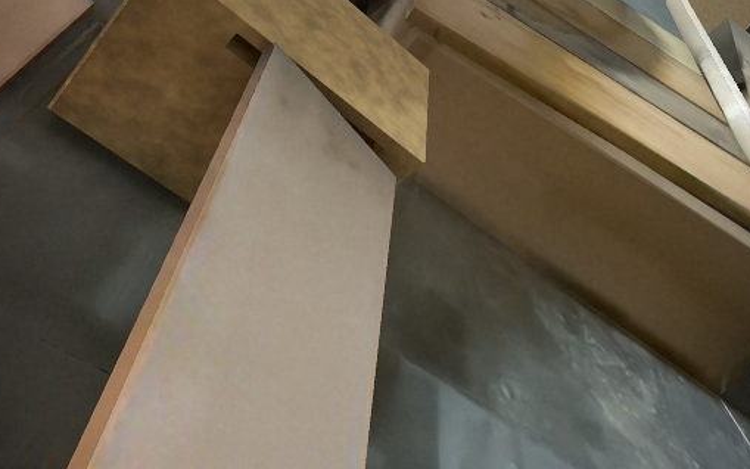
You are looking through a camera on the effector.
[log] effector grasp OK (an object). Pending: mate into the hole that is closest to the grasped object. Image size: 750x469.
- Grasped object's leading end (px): [332, 116]
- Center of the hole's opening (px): [307, 99]
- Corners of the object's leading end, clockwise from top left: [262, 51], [275, 41], [396, 175], [383, 183]
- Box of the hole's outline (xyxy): [224, 32, 384, 159]
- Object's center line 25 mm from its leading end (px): [320, 165]
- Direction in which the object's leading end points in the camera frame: [0.10, -0.56, 0.82]
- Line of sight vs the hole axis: 33°
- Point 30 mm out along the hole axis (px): [289, 162]
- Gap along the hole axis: 3 mm
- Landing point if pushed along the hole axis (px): [333, 111]
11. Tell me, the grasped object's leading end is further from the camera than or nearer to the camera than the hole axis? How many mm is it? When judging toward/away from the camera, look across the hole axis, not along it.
2 mm further
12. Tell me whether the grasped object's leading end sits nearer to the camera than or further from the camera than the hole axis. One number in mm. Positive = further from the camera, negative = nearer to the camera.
+2
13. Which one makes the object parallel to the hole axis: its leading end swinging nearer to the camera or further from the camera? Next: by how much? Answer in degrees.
3° nearer
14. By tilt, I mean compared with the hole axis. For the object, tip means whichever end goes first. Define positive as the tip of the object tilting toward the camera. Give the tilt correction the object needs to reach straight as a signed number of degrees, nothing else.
3
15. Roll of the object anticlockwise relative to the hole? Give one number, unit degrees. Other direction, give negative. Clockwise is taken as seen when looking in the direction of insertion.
-9
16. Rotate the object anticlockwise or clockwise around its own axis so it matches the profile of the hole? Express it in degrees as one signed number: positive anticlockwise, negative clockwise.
+9
